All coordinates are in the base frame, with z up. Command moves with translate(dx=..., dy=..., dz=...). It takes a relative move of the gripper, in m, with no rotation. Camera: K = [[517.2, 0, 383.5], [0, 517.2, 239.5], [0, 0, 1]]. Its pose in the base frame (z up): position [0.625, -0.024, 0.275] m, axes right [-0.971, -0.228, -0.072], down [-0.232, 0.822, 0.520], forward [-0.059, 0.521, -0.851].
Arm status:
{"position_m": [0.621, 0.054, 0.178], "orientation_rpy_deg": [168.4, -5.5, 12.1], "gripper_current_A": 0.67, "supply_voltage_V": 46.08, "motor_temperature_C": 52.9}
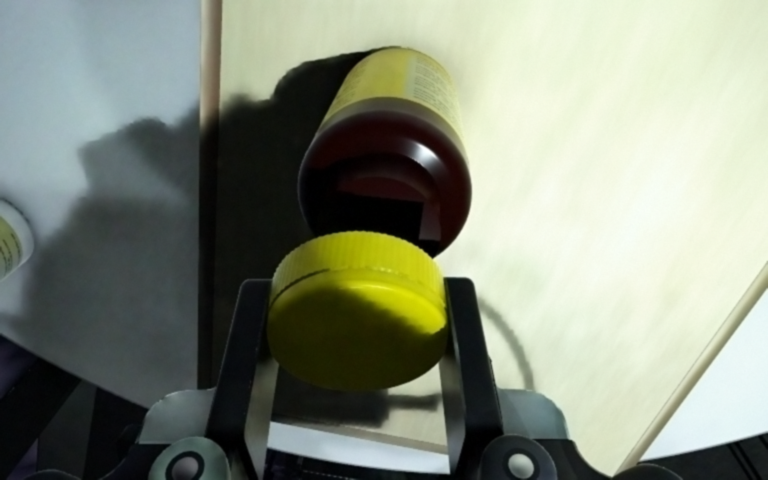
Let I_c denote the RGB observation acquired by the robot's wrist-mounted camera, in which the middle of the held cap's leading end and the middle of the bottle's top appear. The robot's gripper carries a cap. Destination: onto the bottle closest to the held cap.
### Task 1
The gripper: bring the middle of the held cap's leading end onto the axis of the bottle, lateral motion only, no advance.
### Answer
translate(dx=-0.002, dy=-0.006, dz=0.000)
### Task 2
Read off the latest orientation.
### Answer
[168.4, -5.5, 12.1]
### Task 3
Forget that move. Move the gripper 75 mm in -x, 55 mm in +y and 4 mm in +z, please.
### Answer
translate(dx=-0.075, dy=0.055, dz=0.004)
